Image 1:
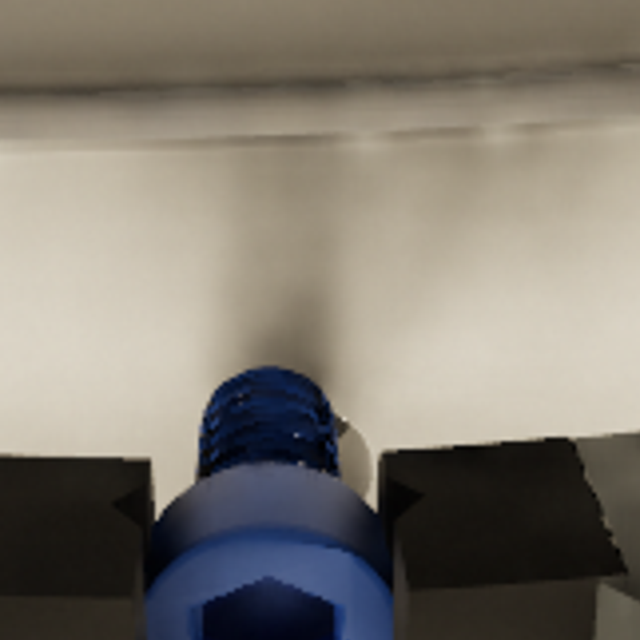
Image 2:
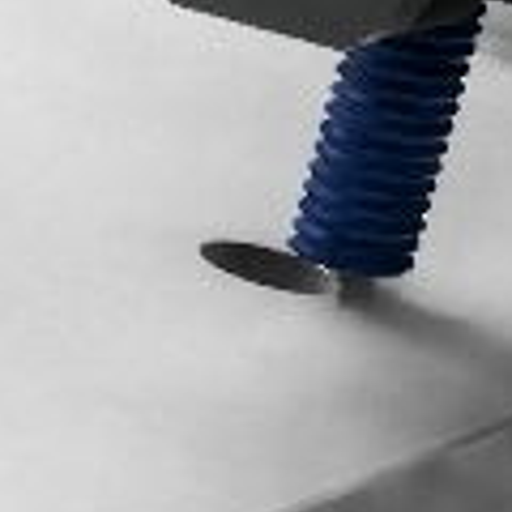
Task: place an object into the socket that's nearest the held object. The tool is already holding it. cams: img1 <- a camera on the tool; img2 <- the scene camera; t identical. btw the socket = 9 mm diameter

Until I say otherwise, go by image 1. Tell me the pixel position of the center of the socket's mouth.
(300, 472)

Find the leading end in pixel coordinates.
(267, 423)

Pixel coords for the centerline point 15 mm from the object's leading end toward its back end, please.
(268, 526)

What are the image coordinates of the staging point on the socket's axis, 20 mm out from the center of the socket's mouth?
(307, 615)

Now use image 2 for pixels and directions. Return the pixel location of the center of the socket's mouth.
(270, 266)

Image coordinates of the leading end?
(348, 258)

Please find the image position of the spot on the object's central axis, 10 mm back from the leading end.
(390, 109)

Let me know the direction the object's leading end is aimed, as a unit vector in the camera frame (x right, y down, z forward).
[-0.22, 0.91, 0.35]

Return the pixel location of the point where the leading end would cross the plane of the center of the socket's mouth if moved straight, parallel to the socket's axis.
(341, 285)

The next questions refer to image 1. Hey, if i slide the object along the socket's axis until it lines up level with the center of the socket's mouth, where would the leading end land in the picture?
(267, 413)

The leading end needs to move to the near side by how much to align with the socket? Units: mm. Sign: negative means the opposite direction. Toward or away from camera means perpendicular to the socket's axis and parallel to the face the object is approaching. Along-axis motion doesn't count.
-4.2

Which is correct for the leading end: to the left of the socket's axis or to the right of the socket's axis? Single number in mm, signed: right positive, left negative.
-1.9

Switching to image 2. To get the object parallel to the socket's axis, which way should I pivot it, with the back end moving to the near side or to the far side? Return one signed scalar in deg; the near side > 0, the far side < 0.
0

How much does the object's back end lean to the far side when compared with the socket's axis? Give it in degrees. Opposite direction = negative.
0
